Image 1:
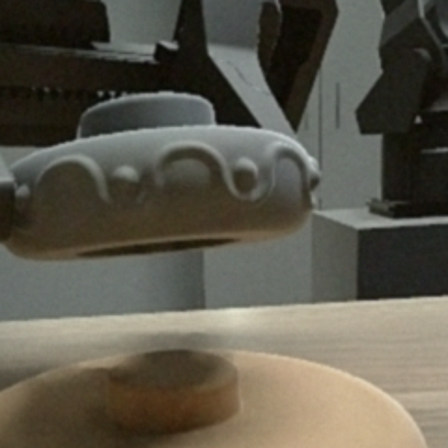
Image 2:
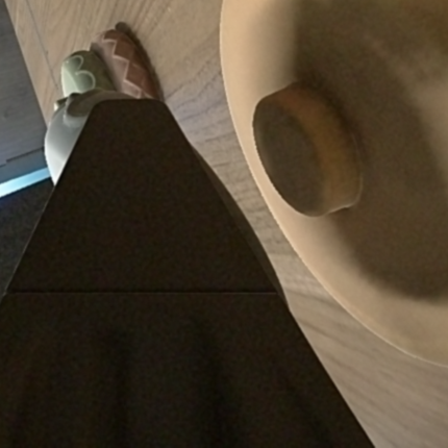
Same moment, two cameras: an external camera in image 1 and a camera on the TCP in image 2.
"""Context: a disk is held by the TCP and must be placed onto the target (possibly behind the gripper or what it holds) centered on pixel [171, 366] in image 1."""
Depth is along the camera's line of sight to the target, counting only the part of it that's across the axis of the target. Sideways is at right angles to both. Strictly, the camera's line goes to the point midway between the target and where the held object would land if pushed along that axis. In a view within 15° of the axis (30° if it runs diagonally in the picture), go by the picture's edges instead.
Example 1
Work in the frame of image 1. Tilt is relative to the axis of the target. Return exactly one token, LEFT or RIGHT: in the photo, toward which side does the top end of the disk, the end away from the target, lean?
LEFT
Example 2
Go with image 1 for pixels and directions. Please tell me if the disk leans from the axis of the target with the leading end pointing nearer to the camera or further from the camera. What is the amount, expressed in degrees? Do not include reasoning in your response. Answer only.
Nearer, 12°
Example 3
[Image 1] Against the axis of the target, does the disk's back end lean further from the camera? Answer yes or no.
Yes
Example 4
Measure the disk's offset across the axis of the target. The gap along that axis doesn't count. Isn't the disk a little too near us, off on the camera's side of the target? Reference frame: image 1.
No
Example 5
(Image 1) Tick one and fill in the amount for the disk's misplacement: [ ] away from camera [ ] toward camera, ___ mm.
Away from camera, 3.8 mm
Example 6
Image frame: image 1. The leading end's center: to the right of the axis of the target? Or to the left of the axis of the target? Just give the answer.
Left
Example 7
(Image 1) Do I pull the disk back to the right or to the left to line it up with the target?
right
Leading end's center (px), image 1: [157, 248]
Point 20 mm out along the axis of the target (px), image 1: [166, 265]
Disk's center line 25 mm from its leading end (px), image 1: [146, 117]
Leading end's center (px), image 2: [192, 218]
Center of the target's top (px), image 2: [283, 158]
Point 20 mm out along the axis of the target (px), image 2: [196, 193]
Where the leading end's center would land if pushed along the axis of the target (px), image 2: [294, 176]
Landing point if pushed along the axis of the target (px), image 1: [164, 360]
